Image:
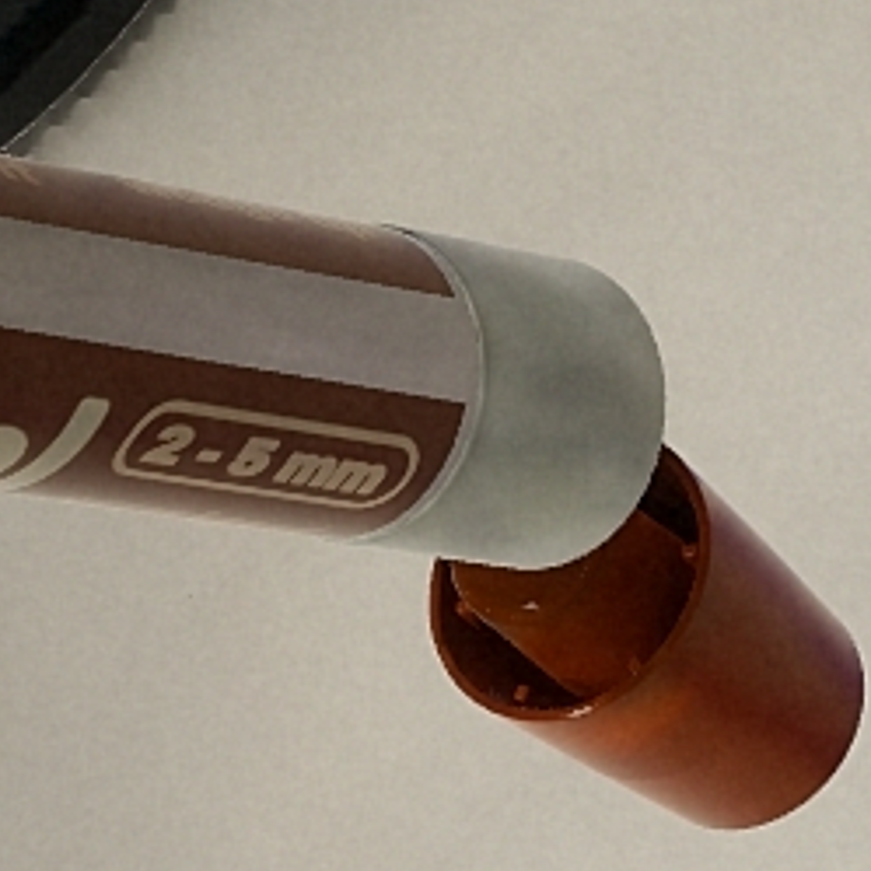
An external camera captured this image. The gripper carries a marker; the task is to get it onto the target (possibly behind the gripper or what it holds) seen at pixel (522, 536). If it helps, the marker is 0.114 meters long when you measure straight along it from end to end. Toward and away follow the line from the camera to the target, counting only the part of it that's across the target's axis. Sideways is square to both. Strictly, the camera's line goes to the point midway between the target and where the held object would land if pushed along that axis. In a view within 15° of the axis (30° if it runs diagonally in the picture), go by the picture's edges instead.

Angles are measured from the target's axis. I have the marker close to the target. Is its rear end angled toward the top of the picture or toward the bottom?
Bottom

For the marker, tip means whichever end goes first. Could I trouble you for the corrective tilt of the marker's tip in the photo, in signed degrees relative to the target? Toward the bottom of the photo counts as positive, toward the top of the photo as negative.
+17°

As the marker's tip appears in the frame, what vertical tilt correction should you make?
Tip tilted down

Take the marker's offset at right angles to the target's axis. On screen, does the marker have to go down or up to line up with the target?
Down

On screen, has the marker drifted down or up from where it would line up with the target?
Up

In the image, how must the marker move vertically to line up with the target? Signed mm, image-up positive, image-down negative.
-6.2 mm
